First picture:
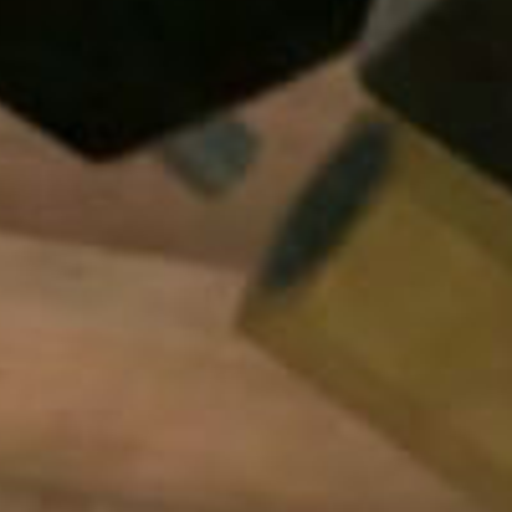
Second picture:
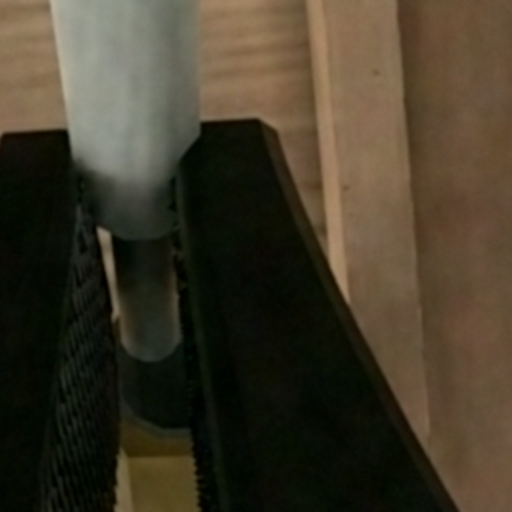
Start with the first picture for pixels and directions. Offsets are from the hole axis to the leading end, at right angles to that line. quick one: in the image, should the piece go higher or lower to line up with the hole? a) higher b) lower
a
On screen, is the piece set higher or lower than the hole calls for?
lower
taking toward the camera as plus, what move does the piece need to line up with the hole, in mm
-1.5 mm
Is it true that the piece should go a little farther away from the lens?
Yes
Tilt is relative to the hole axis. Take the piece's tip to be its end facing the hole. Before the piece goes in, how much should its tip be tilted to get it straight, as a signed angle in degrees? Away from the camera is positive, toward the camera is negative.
-4°
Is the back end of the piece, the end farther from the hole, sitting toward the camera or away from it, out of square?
Toward the camera
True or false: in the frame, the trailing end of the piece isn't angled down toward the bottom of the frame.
True
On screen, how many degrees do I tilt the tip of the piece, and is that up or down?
5°, up
